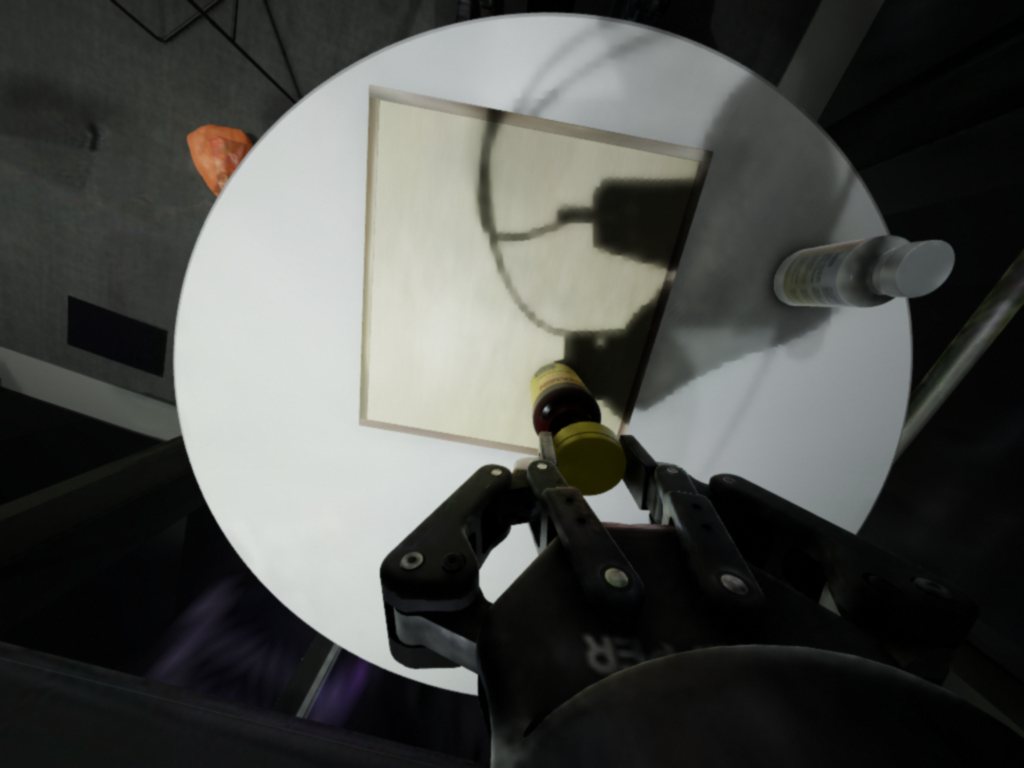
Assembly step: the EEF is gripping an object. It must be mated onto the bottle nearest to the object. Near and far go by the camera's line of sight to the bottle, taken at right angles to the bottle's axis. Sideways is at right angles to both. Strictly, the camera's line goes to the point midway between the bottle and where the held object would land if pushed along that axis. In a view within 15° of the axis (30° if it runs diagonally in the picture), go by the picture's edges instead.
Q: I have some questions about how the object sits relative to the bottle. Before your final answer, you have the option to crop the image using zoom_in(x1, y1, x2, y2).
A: zoom_in(510, 360, 650, 500)
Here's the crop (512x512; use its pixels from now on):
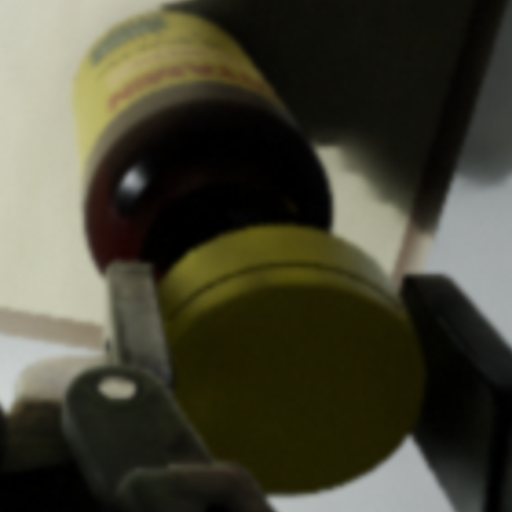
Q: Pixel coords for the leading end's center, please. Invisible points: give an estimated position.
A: (271, 334)
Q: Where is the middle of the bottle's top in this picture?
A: (225, 263)
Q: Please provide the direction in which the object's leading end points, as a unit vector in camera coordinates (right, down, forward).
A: [0.05, -0.41, 0.91]
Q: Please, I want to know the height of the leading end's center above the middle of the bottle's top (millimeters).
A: 33
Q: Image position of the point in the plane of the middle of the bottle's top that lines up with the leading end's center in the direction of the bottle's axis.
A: (233, 245)
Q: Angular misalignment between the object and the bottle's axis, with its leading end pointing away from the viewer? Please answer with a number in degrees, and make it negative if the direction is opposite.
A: -7
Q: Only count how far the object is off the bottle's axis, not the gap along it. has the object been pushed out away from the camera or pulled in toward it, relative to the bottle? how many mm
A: pulled in toward the camera, 3 mm
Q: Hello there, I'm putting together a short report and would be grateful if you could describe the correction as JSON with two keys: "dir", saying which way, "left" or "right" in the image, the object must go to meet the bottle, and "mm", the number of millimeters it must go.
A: {"dir": "left", "mm": 3}
